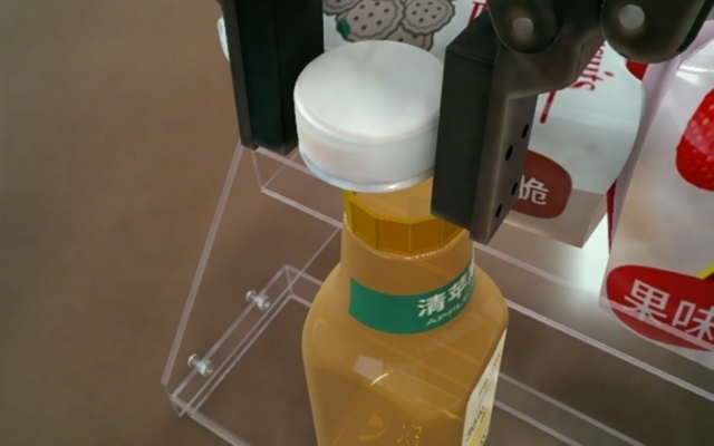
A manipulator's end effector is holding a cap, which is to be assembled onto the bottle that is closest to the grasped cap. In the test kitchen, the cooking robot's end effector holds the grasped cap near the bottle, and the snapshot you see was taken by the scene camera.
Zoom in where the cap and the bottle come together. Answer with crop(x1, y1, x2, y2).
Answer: crop(220, 0, 560, 340)
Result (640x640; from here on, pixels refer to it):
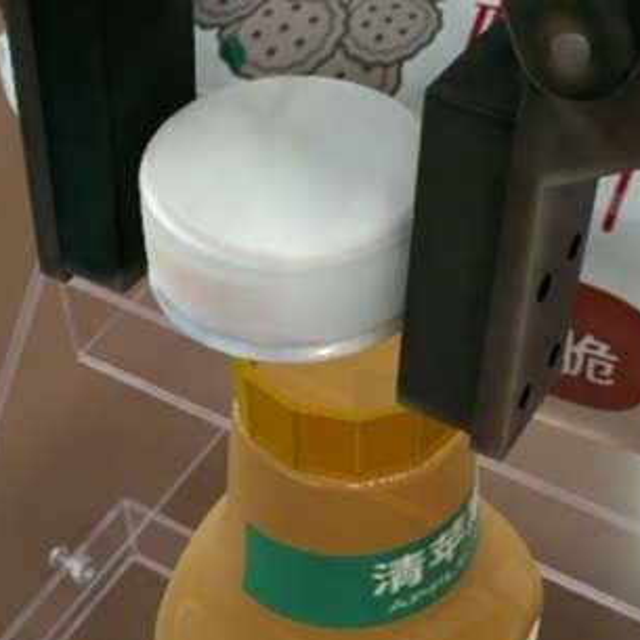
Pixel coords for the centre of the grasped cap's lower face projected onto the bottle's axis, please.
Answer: (352, 284)
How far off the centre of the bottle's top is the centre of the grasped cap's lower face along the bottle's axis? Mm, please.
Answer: 8.4 mm
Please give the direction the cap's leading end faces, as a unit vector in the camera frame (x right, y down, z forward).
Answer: [0.04, 0.67, 0.74]
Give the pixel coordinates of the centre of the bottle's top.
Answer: (351, 329)
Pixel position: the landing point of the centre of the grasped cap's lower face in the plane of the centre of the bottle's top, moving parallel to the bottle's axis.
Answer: (295, 307)
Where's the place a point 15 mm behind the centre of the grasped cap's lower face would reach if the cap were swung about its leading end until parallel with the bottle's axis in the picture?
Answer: (291, 172)
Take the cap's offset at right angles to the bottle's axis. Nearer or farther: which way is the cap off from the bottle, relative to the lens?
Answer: Farther
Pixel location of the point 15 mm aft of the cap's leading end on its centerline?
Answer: (291, 171)
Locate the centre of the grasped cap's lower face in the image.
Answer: (294, 261)
